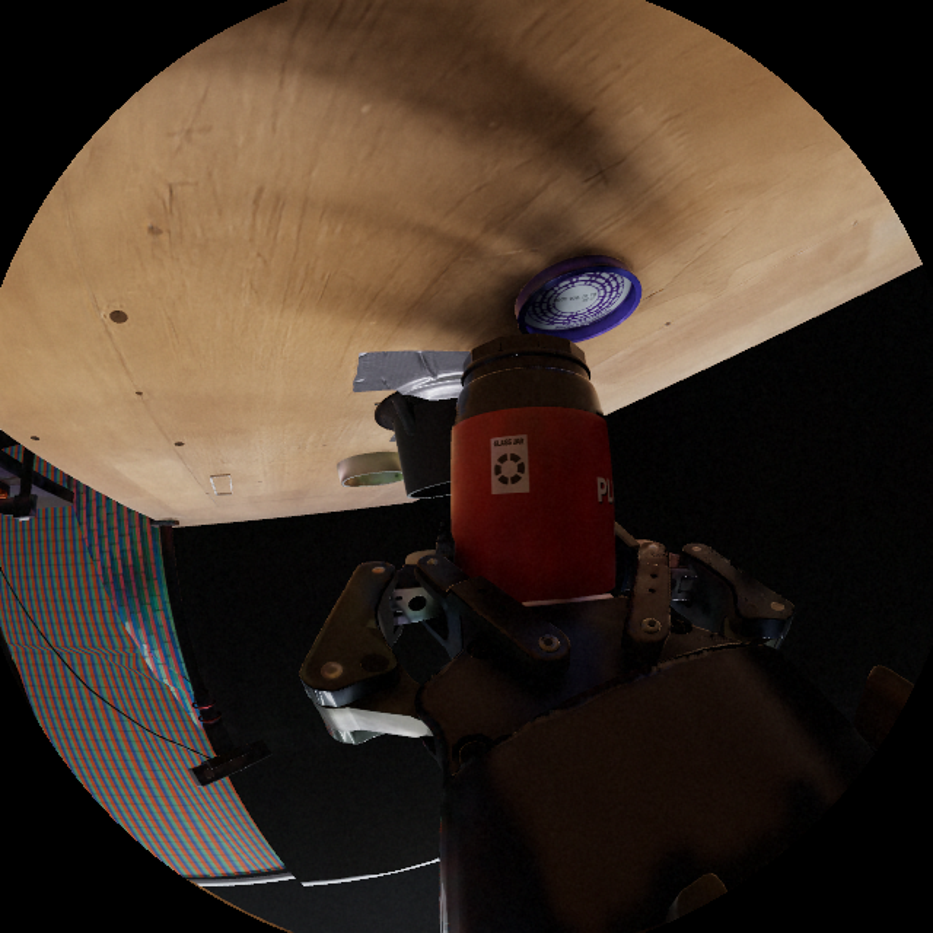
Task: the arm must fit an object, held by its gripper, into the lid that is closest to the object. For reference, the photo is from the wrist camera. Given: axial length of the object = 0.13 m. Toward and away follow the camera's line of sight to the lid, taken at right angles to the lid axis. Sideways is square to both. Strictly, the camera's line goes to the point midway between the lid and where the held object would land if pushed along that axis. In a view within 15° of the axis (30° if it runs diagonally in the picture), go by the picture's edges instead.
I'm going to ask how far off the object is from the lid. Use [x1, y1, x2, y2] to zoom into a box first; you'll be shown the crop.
[230, 180, 680, 630]
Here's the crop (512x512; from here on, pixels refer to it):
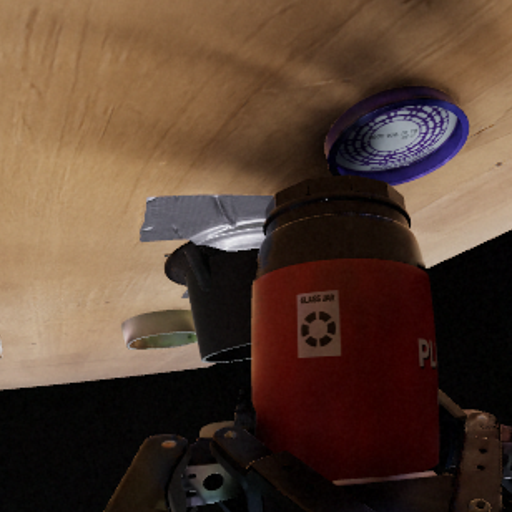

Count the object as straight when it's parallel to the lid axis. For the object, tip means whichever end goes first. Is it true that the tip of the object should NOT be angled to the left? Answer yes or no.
no

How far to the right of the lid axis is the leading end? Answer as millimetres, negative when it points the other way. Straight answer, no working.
-36.0
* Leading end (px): (335, 208)
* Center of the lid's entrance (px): (400, 149)
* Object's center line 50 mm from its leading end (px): (342, 323)
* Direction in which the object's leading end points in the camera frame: [-0.01, -0.99, 0.17]
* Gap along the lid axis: 18.5 mm
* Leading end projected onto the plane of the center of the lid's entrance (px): (324, 173)
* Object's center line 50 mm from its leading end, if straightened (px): (366, 320)
